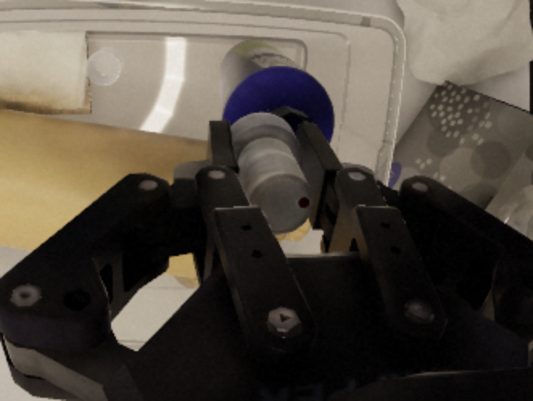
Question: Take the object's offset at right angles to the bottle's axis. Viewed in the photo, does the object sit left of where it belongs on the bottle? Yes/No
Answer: Yes

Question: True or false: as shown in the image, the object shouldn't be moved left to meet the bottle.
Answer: True
